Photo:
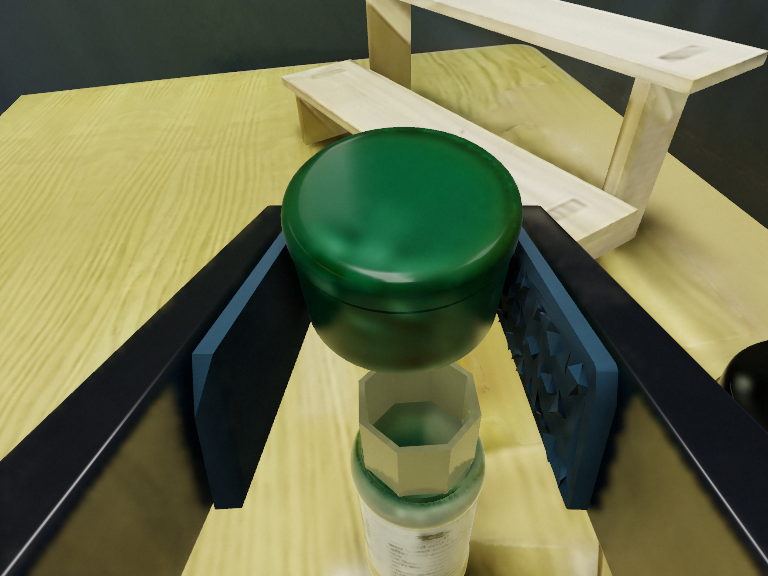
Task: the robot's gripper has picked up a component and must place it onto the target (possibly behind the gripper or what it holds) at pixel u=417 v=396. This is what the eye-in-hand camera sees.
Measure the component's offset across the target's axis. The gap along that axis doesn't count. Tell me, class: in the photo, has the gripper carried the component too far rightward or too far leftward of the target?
It has carried it too far leftward.
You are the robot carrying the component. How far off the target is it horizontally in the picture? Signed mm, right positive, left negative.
-3.0 mm
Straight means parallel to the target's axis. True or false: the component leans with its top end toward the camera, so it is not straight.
True
